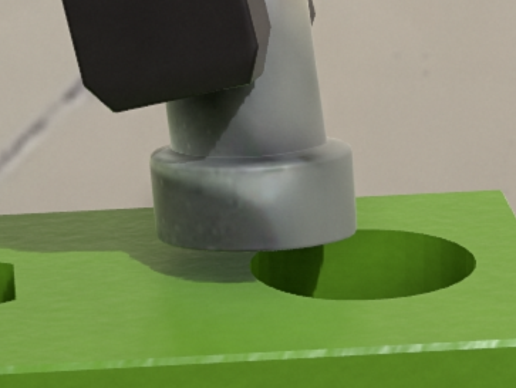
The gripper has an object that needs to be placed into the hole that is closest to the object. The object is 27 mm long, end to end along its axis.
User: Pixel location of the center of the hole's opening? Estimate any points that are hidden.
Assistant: (362, 263)
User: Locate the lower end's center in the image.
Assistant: (256, 235)
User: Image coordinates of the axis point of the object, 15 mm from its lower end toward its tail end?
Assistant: (251, 89)
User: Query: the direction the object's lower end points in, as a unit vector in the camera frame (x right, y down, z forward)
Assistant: [0.04, 0.98, 0.18]
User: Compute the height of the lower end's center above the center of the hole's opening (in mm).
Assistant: 2.8 mm
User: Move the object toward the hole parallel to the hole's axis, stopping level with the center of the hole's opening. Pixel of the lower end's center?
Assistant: (257, 261)
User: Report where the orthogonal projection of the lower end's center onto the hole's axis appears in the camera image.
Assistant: (362, 237)
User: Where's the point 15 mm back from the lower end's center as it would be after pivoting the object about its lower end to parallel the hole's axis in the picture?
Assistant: (253, 93)
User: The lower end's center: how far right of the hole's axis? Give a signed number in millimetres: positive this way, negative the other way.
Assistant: -10.8
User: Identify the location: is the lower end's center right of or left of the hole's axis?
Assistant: left
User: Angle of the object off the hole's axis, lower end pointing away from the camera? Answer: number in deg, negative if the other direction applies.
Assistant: -8
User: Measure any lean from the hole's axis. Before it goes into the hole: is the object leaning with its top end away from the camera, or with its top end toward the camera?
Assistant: away
